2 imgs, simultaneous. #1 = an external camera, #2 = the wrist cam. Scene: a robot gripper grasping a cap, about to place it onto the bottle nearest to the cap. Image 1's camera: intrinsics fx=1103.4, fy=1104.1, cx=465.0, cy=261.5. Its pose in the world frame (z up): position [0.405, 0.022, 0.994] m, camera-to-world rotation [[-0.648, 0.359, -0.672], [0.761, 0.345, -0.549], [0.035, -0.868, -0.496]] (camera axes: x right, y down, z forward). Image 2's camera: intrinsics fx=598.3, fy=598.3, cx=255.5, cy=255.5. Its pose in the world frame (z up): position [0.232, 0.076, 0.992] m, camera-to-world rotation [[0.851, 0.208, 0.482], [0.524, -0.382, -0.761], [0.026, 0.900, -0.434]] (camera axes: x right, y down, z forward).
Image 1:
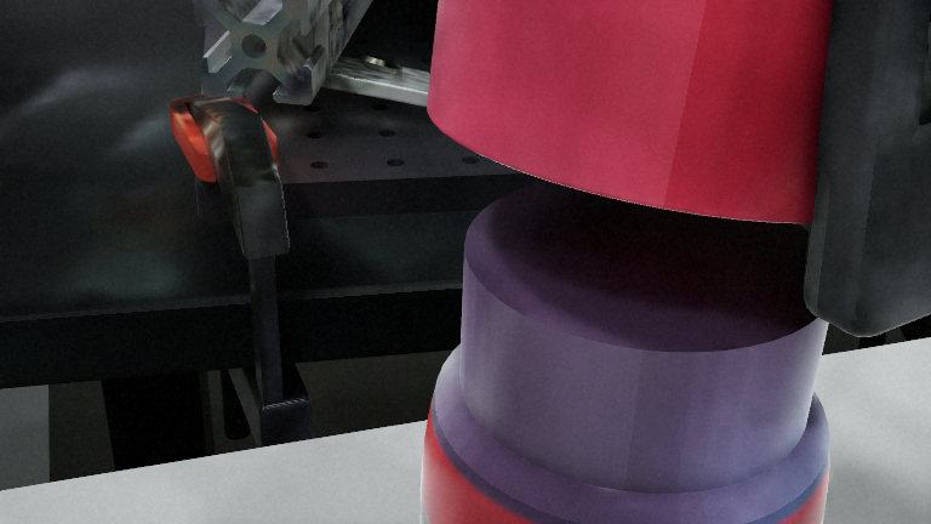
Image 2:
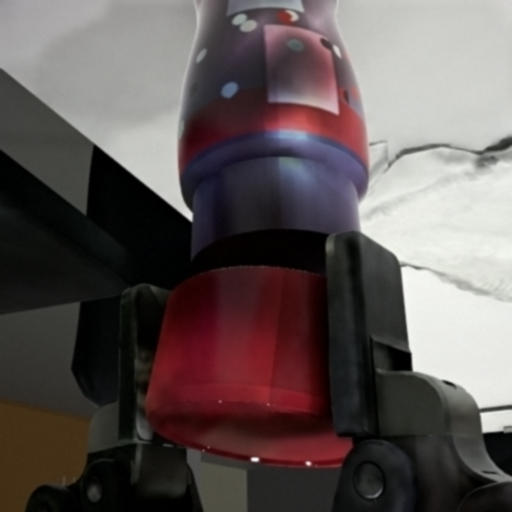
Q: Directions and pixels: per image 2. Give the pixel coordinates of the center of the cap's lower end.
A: x=275, y=321
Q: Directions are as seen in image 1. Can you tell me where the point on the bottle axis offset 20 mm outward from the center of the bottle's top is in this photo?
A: x=669, y=83
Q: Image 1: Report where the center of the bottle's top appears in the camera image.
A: x=647, y=249
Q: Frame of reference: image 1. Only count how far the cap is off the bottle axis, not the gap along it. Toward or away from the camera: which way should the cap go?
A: Toward the camera
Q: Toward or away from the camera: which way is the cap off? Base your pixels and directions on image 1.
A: Away from the camera
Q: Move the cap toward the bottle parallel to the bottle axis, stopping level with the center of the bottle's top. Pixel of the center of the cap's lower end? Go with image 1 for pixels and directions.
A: x=647, y=244
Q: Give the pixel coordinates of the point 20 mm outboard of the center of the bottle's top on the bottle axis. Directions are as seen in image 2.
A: x=281, y=350
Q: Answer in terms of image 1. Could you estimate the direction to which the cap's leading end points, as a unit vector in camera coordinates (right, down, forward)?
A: [-0.13, 0.92, 0.36]
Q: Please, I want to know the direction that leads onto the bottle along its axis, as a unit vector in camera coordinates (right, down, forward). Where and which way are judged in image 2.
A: [-0.03, -0.90, 0.43]
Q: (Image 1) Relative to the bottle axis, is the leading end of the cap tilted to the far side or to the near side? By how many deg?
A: near side, 9 deg
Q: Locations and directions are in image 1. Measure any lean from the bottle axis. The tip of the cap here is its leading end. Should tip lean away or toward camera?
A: away
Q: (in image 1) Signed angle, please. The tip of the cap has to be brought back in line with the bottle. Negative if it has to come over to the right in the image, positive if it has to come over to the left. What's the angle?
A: -4°
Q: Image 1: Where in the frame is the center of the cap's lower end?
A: x=661, y=141
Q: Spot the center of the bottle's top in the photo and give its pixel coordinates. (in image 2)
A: x=277, y=270
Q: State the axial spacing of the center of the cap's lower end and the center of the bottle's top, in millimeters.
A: 13 mm
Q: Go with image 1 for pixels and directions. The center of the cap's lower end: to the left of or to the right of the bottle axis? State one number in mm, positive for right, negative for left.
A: 0
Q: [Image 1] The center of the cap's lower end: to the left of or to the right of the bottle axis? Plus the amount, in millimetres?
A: 0 mm
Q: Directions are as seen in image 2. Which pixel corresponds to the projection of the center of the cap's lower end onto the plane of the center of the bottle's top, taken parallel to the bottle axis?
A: x=273, y=270
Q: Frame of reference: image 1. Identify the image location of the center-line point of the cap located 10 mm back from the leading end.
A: x=679, y=50
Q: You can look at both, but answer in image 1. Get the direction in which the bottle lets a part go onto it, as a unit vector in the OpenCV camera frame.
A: [-0.03, 0.87, 0.50]
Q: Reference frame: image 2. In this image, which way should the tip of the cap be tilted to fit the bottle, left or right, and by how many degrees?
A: Left, 9 degrees
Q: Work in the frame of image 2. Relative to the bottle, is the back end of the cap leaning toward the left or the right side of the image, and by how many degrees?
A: Toward the left side, 9 degrees
